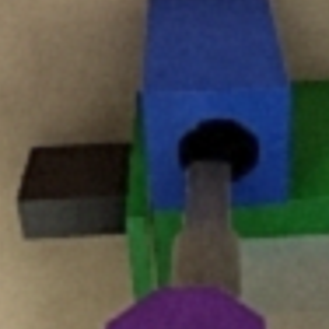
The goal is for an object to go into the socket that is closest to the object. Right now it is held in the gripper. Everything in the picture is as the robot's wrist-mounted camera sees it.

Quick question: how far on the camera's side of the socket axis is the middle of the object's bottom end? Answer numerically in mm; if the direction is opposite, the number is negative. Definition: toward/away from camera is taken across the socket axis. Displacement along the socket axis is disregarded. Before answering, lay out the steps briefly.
Leading end at [209, 171], socket at [218, 152]
Gap along the axis ≈ 2.4 mm
Pushed straight in, it lands at [208, 164]
Its miss has a component of 11.1 px farther from the camera
Scale that way ≈ 4.15 px/mm
Offset = 11.1 / 4.15 = 2.7 mm
=> -2.7
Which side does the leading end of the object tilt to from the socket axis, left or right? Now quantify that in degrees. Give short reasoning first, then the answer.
Leading end at [209, 171]
30 mm back along its center line: [206, 280]
If it were straight, that would be at [216, 282]
The difference has a component of 9.5 px left
At about 6.21 px/mm, that's 9.5 / 6.21 = 1.5 mm
Its rear end leans asin(1.5 / 30) = 3° that way, so its leading end points right
=> Right, 3 degrees
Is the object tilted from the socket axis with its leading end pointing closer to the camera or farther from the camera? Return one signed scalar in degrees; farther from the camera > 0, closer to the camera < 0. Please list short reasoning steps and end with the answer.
Leading end at [209, 171]
30 mm back along its center line: [206, 280]
If it were straight, that would be at [216, 282]
The difference has a component of 2.5 px closer to the camera
At about 4.53 px/mm, that's 2.5 / 4.53 = 0.6 mm
Its rear end leans asin(0.6 / 30) = 1° that way, so its leading end points farther from the camera
=> 1
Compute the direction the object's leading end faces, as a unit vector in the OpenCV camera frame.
[-0.05, -0.51, 0.86]
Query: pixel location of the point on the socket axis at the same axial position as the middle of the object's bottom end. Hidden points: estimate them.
[219, 159]
